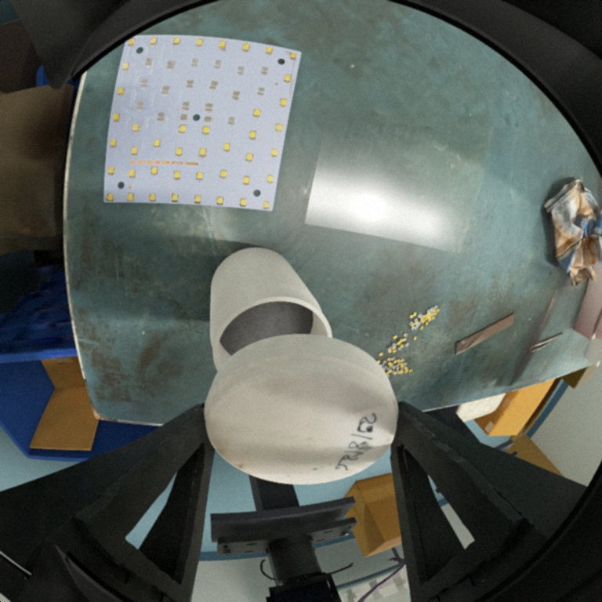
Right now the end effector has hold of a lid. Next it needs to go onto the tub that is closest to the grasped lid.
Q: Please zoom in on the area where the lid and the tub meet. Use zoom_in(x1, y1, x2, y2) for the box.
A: zoom_in(130, 200, 460, 530)
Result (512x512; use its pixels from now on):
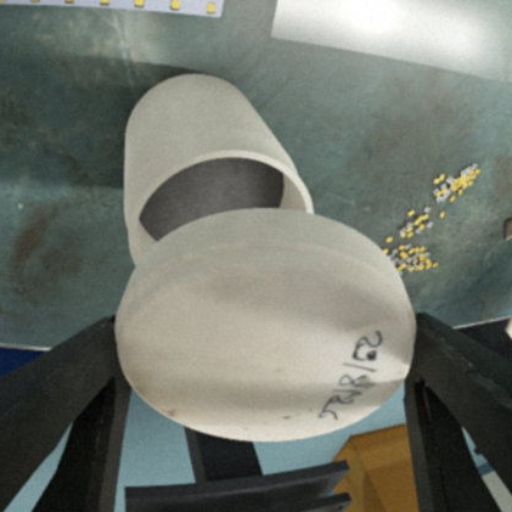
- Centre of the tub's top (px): (223, 236)
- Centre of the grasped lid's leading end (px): (265, 321)
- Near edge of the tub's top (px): (196, 155)
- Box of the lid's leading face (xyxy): [127, 206, 404, 395]
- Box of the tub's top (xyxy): [128, 149, 312, 304]
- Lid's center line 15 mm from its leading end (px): (265, 375)
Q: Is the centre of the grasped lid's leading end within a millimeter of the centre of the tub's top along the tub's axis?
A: No
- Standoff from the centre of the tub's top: 33.6 mm
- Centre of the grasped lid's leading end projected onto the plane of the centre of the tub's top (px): (233, 234)
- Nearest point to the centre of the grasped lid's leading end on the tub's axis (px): (253, 323)
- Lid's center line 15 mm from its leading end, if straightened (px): (285, 373)
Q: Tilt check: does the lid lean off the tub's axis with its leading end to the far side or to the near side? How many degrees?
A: Far side, 4°
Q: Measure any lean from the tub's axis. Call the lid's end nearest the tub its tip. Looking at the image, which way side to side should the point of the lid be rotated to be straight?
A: Left
